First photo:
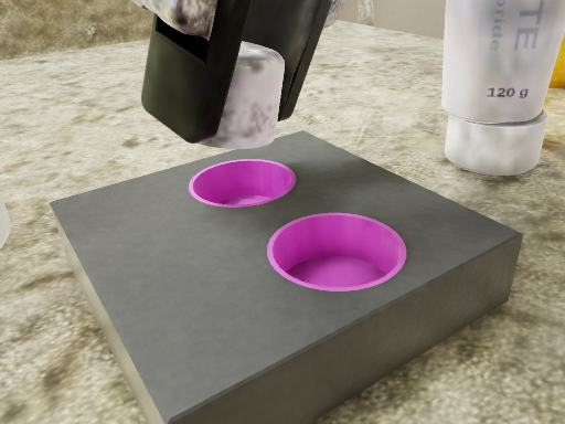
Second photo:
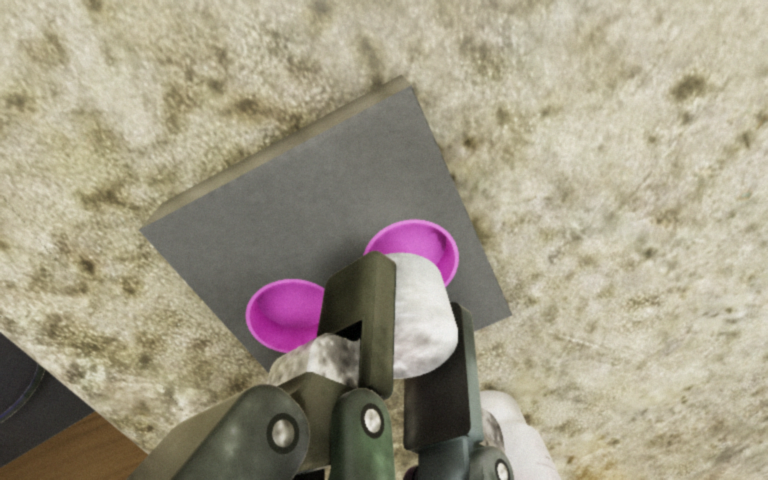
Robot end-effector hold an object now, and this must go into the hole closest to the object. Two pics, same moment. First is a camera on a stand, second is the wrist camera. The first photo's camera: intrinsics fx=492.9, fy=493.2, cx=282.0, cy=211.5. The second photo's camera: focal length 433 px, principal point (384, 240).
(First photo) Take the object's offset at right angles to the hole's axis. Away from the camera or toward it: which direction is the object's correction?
Away from the camera.
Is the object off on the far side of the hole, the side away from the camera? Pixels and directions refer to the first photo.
No
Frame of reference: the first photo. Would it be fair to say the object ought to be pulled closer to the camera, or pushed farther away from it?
pushed
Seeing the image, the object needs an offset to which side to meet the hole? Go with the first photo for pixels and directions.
The right
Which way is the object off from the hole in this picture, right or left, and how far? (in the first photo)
Left, 3.9 mm
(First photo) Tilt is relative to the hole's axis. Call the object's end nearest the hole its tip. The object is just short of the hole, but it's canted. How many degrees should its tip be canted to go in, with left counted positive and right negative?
-11°
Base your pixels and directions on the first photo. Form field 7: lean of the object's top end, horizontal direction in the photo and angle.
Right, 11°
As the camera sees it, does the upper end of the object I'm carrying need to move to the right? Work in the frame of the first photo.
No
